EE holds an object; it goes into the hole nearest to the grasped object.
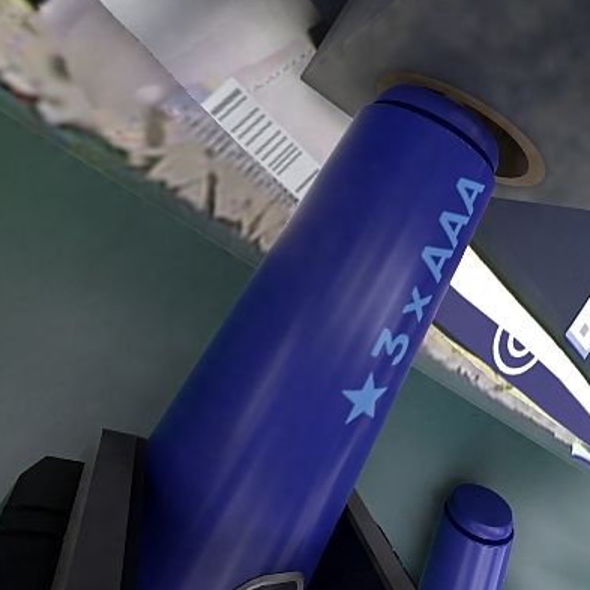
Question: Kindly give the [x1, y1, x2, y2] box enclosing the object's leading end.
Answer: [384, 79, 501, 161]
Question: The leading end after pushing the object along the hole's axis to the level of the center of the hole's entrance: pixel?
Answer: (445, 119)
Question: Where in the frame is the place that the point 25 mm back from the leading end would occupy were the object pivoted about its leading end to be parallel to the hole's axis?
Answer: (383, 225)
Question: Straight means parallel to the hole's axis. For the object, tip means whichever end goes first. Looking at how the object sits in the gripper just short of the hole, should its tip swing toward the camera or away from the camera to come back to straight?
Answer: Its tip should swing 4° toward the camera.
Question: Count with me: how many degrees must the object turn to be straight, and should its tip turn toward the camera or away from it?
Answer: 4 degrees, toward the camera.
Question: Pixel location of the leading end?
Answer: (441, 124)
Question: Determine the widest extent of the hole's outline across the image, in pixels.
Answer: 156
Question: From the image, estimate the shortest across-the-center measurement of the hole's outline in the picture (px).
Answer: 55
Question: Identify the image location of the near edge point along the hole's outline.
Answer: (476, 109)
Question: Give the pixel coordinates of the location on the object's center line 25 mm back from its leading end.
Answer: (385, 226)
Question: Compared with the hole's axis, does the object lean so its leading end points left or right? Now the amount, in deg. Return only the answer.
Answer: 1° left
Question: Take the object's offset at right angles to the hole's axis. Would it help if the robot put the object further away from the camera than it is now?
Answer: Yes
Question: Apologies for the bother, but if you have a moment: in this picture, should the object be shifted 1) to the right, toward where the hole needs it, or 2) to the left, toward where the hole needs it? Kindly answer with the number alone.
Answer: 1
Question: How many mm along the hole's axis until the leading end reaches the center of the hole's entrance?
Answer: 1.5 mm
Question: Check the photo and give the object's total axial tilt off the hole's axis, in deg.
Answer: 4
